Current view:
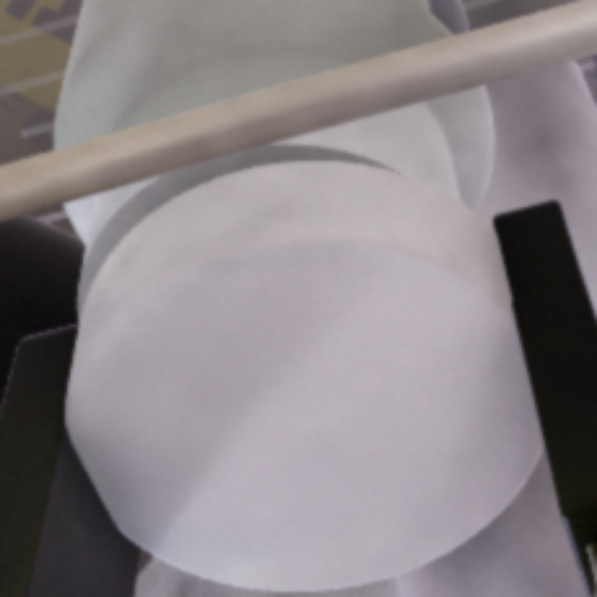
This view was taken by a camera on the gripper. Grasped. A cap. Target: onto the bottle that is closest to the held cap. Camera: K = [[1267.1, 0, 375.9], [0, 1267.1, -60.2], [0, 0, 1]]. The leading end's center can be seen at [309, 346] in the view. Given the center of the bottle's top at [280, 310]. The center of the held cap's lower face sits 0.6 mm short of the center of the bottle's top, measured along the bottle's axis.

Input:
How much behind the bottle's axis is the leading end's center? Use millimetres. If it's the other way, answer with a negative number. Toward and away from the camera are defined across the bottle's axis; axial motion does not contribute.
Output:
4.5

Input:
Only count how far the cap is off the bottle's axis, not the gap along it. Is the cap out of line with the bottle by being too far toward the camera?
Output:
No

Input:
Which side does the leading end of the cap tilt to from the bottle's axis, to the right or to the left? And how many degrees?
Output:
0°

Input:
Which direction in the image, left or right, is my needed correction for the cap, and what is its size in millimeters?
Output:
Left, 2.8 mm

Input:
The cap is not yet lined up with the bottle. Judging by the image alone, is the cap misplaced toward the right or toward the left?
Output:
Toward the right

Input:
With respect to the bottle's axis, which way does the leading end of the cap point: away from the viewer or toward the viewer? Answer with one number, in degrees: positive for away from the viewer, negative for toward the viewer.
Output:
0

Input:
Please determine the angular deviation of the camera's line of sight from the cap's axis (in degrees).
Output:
43°

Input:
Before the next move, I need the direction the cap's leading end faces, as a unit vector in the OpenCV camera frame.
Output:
[-0.08, -0.43, 0.90]

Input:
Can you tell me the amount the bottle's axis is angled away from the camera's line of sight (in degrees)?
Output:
42°

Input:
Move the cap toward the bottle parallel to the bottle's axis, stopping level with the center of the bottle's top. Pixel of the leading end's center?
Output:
[309, 342]

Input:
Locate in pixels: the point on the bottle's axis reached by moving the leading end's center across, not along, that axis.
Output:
[280, 314]
